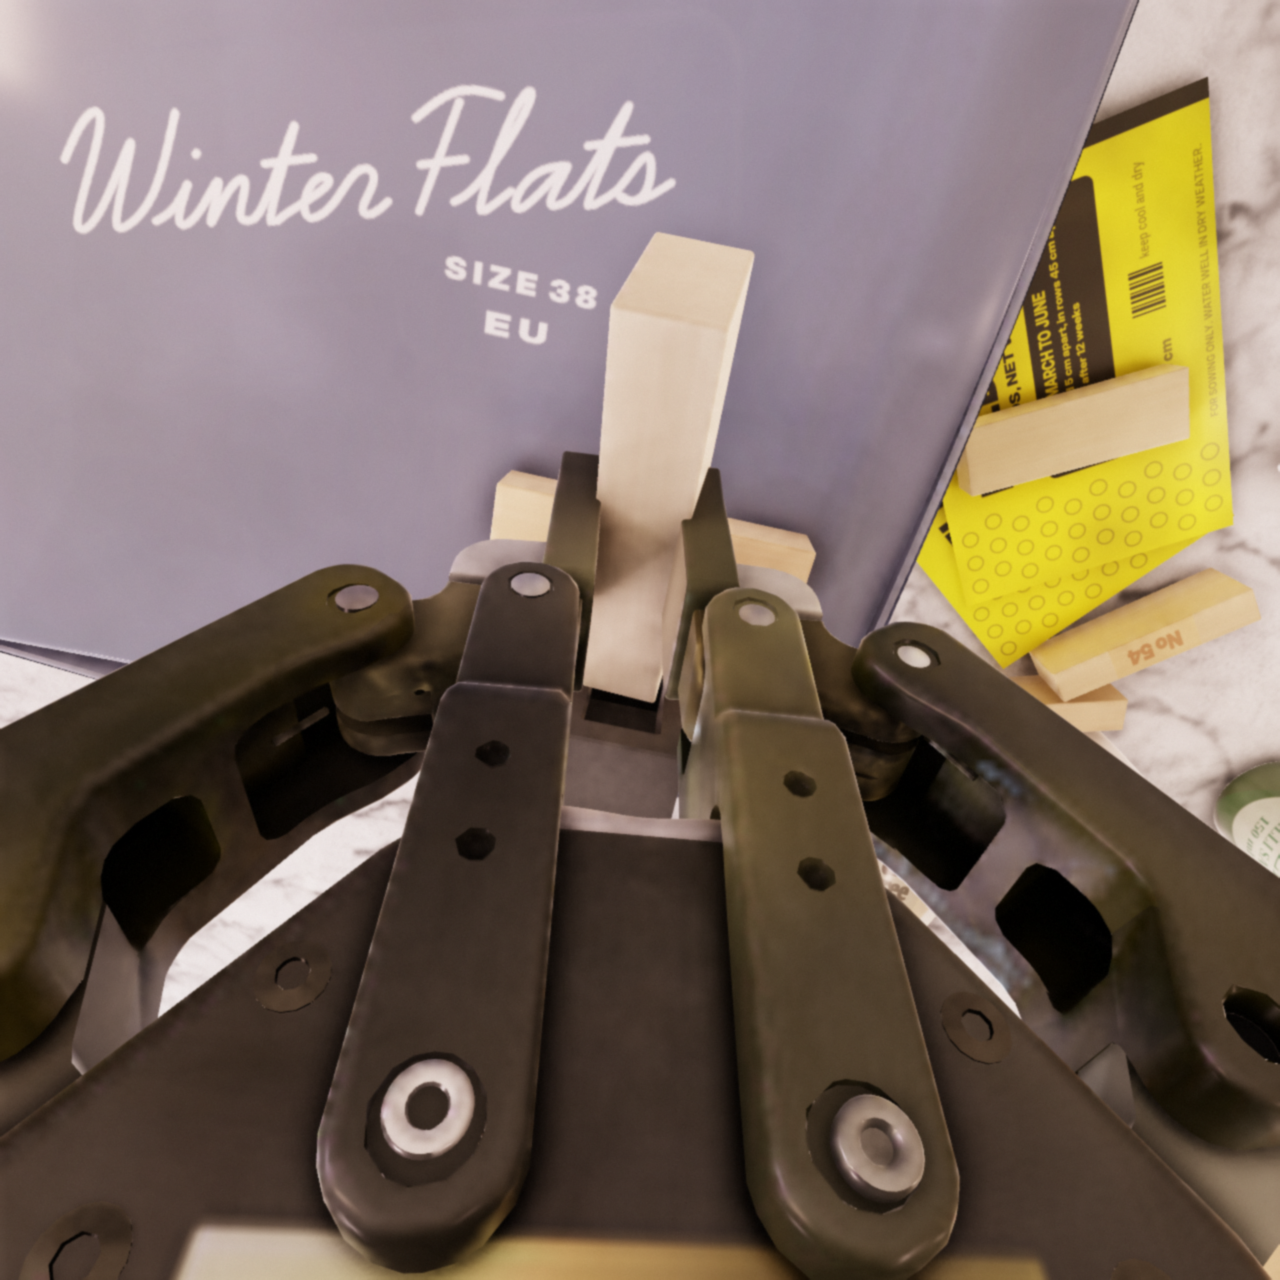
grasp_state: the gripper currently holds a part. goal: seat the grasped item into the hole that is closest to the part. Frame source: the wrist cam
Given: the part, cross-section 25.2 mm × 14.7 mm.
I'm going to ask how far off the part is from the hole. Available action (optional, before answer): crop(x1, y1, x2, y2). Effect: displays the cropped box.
crop(340, 200, 960, 820)
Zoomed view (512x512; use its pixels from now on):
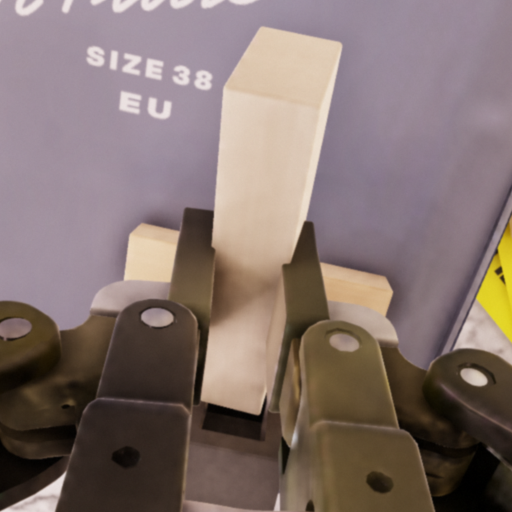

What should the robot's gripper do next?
Tilt the part's rear end 2° to the right and 23° away from the viewer, pivoting on its leading end. Twist it 6° anticlockwise, as seen from its rear end. Shift the part 1 mm to the right and 6 mm toward the viewer. Then guide it straight in.

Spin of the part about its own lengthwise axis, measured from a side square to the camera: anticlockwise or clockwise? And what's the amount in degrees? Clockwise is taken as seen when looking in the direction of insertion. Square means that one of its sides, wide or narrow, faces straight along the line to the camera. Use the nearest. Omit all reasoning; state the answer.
clockwise, 7°

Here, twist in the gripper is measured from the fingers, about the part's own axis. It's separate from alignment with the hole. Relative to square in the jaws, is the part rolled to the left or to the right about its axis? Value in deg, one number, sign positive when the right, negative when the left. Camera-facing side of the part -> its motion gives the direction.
-12
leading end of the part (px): x=241, y=370
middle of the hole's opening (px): x=236, y=407
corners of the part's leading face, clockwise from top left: x=226, y=329, x=280, y=342, x=259, y=416, x=199, y=401
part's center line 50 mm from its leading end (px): x=267, y=199
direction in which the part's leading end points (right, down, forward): [-0.10, 0.66, 0.75]
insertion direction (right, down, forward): [-0.19, 0.89, 0.42]
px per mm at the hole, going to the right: 4.1
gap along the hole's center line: 7 mm
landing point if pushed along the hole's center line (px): x=236, y=395
